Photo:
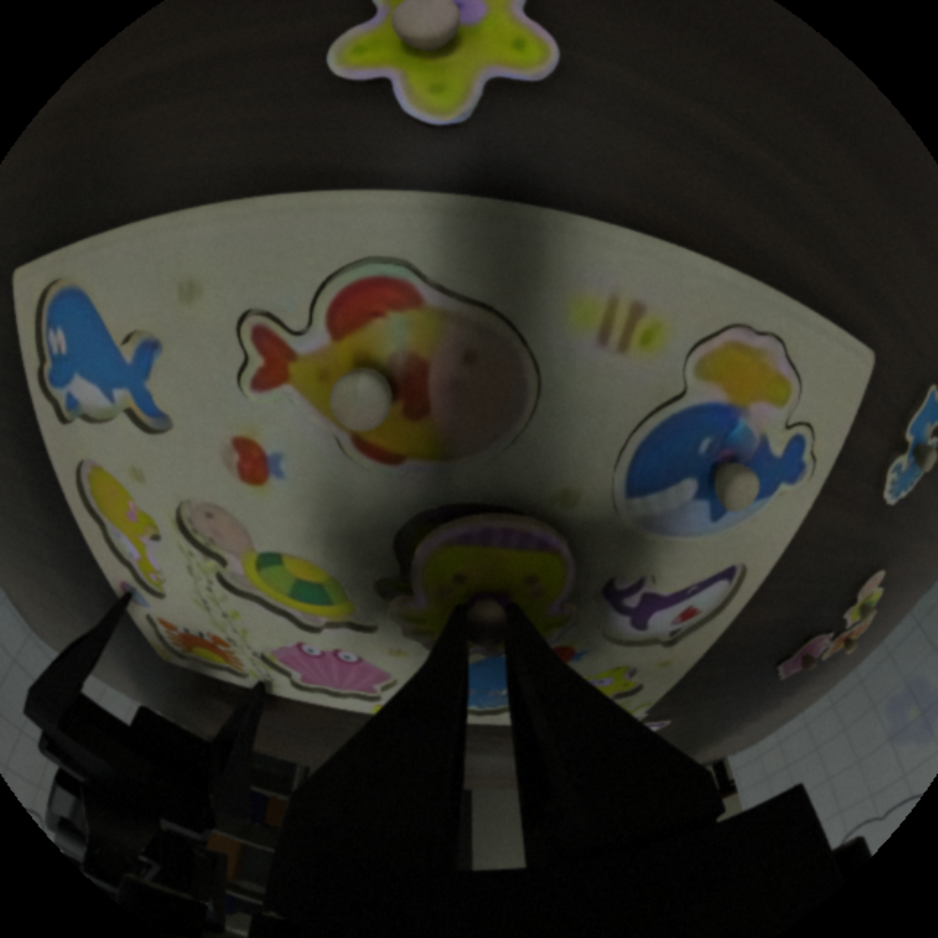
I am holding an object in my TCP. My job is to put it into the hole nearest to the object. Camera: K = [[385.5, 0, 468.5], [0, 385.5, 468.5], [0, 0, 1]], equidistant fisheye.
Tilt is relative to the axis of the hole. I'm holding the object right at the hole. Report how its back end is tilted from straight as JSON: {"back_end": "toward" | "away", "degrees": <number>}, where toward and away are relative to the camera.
{"back_end": "toward", "degrees": 6}
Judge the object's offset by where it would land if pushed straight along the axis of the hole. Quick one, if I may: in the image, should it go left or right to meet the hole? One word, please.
left
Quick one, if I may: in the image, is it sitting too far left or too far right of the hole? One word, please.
right
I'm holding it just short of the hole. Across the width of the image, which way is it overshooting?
To the right.
